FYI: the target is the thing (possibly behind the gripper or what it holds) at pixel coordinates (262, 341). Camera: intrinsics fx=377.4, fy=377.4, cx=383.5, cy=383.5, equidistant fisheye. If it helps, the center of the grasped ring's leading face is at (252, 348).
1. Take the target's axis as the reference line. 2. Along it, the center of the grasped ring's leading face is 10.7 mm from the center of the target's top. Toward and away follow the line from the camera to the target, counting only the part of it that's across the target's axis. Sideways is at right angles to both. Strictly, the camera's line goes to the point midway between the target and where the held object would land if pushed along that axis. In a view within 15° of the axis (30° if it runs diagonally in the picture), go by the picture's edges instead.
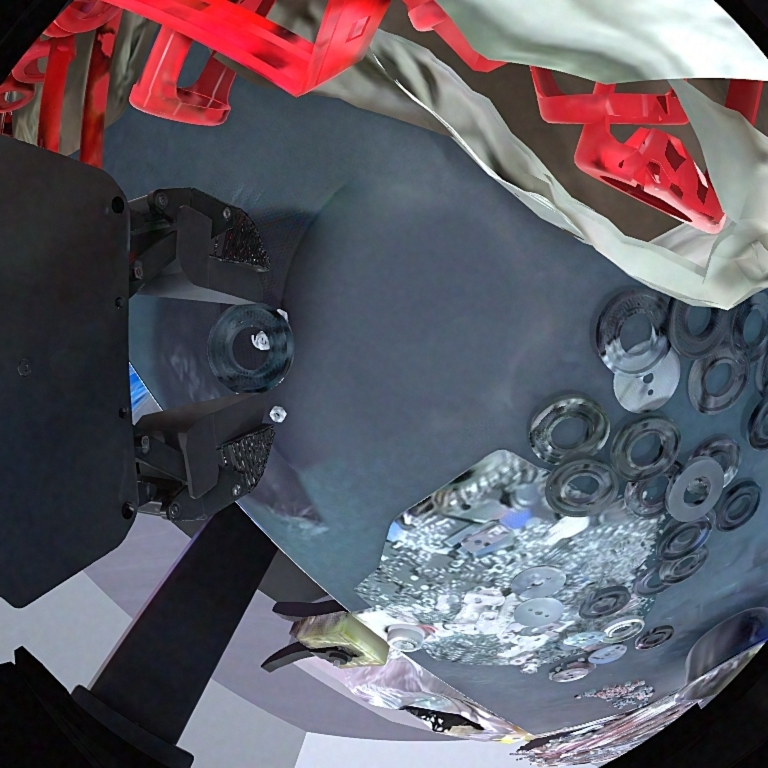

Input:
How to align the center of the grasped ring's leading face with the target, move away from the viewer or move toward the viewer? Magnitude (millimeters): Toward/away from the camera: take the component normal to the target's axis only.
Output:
Toward, 0.2 mm
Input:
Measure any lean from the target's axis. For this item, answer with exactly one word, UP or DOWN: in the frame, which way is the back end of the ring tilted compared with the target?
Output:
UP
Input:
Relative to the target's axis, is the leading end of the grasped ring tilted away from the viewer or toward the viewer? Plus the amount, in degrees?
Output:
Away, 19°
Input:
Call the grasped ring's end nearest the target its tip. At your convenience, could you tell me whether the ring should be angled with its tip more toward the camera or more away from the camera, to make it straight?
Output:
Toward
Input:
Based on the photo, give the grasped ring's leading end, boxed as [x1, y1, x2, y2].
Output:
[212, 303, 295, 393]
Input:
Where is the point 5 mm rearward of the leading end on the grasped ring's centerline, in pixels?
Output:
(248, 348)
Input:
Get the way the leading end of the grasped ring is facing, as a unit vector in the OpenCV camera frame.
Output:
[0.02, -0.09, 1.00]
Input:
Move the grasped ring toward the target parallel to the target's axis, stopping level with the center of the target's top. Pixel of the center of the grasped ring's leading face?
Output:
(261, 341)
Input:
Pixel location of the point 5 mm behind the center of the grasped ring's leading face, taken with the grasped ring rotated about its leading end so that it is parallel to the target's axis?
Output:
(247, 351)
